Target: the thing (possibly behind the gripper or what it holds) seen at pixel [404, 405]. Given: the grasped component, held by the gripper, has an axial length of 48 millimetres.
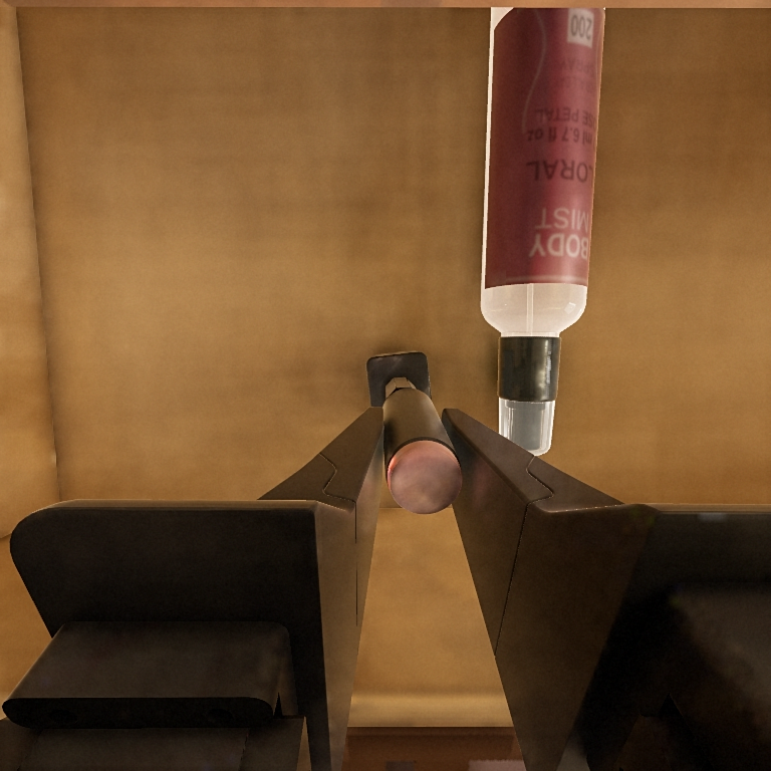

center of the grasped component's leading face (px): [408, 414]
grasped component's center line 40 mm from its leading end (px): [422, 467]
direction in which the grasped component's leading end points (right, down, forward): [-0.02, -0.22, 0.97]
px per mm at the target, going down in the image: 3.0
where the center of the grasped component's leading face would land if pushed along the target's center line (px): [407, 411]
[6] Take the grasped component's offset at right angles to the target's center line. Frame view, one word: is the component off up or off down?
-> down
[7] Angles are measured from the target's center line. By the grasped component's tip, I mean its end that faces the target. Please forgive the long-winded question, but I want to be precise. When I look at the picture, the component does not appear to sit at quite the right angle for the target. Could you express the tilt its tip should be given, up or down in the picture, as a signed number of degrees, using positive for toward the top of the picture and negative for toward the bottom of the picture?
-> -7°
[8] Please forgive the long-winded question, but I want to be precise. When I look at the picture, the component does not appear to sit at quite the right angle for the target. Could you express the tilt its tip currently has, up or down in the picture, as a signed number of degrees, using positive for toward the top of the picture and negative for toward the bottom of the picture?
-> +7°
